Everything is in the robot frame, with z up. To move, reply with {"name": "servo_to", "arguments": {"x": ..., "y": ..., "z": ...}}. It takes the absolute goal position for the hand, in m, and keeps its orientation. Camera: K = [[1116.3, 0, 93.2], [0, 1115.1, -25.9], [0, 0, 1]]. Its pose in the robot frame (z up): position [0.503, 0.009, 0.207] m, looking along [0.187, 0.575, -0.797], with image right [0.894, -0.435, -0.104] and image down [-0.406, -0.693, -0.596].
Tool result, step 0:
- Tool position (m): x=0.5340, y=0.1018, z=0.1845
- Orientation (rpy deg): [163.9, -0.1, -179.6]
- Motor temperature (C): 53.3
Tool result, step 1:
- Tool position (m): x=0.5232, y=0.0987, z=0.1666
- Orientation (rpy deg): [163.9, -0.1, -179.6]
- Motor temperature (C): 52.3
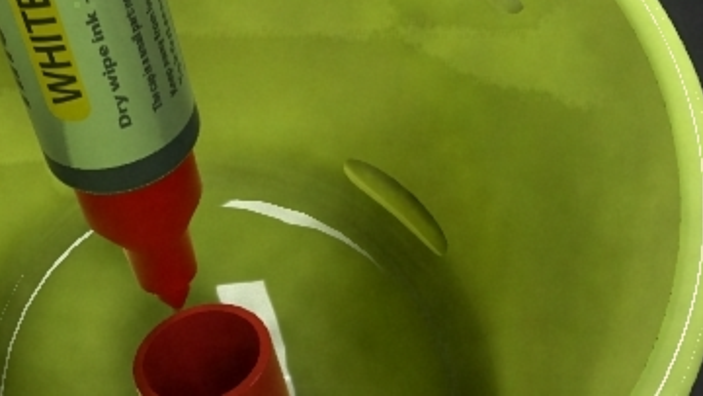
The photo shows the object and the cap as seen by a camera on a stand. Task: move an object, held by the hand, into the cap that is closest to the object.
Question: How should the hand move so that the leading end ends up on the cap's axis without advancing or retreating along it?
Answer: {"name": "servo_to", "arguments": {"x": 0.5234, "y": 0.0973, "z": 0.1674}}
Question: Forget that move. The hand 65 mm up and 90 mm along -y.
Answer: {"name": "servo_to", "arguments": {"x": 0.5232, "y": 0.0087, "z": 0.2316}}
